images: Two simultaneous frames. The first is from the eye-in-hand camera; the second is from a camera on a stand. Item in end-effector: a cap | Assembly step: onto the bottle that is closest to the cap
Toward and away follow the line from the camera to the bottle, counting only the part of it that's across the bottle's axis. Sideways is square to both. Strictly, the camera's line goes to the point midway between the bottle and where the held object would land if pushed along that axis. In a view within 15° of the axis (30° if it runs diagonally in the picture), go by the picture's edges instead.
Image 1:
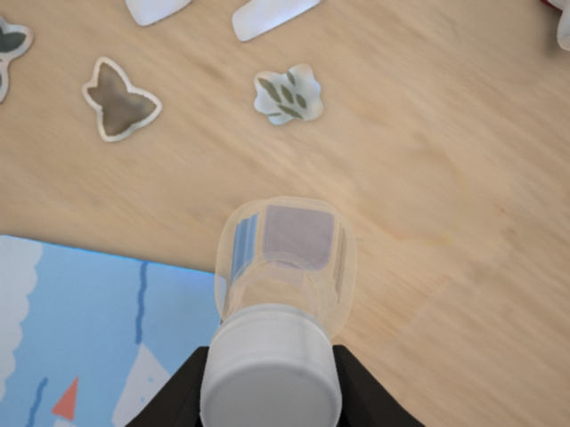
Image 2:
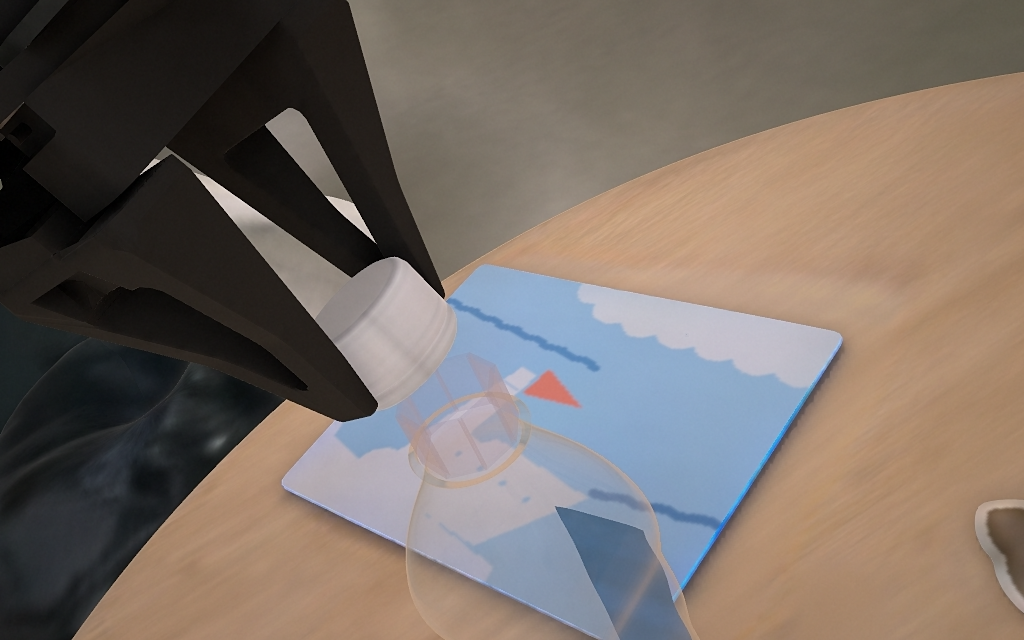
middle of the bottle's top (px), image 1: (271, 317)
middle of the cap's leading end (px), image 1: (270, 347)
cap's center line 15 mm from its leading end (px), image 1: (270, 392)
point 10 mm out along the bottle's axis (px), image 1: (267, 329)
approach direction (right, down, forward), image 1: [0.07, -0.07, 1.00]
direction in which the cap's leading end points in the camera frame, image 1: [-0.03, -0.40, 0.91]
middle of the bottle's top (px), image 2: (445, 390)
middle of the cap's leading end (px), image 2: (412, 363)
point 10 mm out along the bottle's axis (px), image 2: (429, 360)
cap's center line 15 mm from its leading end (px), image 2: (368, 322)
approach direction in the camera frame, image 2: [0.34, 0.75, 0.56]
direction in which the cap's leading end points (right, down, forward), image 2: [0.64, 0.66, 0.39]
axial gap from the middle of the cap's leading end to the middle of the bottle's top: 9 mm
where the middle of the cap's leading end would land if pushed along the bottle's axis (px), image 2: (426, 390)
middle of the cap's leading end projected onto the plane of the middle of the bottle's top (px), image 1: (273, 335)
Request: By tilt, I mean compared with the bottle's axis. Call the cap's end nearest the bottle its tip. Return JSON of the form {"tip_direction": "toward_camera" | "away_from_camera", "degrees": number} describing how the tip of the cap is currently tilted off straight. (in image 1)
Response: {"tip_direction": "toward_camera", "degrees": 18}
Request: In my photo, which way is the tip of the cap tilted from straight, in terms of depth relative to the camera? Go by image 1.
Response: Toward the camera
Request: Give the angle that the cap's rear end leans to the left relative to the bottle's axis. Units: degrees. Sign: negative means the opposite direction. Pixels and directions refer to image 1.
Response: -10
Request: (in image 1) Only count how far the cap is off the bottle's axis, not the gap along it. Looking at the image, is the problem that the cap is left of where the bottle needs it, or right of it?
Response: It's right of it.
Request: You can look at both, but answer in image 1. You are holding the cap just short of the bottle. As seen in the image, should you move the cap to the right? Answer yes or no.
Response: No
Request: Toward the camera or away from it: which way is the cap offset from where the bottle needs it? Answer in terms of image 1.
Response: Away
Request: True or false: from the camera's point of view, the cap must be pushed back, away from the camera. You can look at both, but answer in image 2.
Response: False
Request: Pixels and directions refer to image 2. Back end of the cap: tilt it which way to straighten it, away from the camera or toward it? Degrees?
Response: Toward the camera, 12°
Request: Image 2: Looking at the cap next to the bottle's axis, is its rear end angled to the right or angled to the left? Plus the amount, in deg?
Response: 17° left
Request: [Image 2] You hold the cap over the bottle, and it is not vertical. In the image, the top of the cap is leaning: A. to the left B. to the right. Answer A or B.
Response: A
